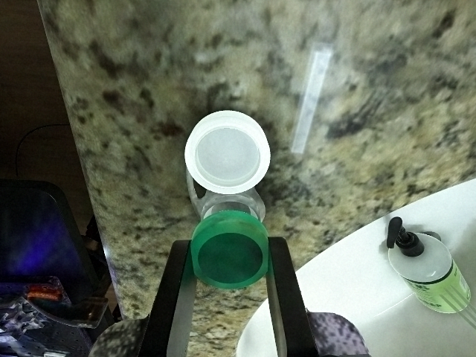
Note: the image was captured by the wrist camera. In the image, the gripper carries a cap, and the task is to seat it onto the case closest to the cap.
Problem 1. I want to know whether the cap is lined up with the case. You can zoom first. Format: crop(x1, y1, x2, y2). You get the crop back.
crop(180, 180, 300, 300)
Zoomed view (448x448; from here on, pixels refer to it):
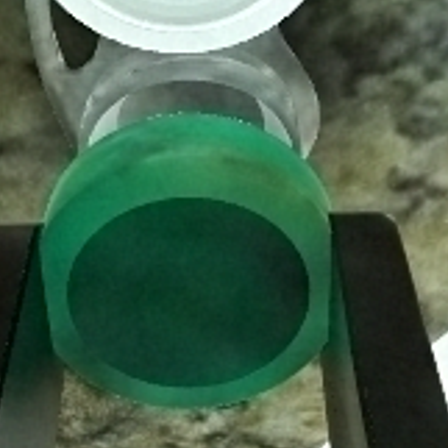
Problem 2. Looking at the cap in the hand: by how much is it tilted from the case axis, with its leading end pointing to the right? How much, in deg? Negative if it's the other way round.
-1
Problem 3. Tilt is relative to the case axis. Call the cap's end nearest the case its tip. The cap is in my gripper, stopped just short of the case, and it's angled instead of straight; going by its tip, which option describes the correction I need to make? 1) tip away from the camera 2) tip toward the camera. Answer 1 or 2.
2
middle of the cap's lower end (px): (189, 236)
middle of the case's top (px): (189, 163)
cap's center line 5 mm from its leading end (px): (189, 268)
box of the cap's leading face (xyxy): [45, 111, 333, 345]
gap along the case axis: 11.5 mm
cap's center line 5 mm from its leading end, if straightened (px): (188, 274)
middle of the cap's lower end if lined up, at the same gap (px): (188, 237)
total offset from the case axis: 0.2 mm
